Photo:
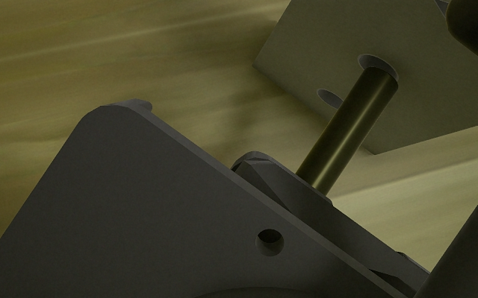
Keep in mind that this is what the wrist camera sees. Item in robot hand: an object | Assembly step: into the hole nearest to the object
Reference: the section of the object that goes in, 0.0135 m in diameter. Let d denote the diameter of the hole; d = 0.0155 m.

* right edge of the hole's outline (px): [396, 79]

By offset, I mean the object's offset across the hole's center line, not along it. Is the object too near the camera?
Yes

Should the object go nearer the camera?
No
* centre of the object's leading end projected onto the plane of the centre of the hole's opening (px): [391, 64]
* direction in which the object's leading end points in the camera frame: [0.56, -0.80, 0.21]
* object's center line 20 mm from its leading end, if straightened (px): [351, 123]

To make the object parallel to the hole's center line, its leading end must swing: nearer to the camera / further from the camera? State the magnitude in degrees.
1.5° nearer

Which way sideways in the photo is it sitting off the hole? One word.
right

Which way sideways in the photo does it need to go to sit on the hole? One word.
left
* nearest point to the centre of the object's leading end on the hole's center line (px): [368, 82]
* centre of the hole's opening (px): [377, 68]
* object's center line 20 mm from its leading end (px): [352, 123]
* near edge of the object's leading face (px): [387, 70]
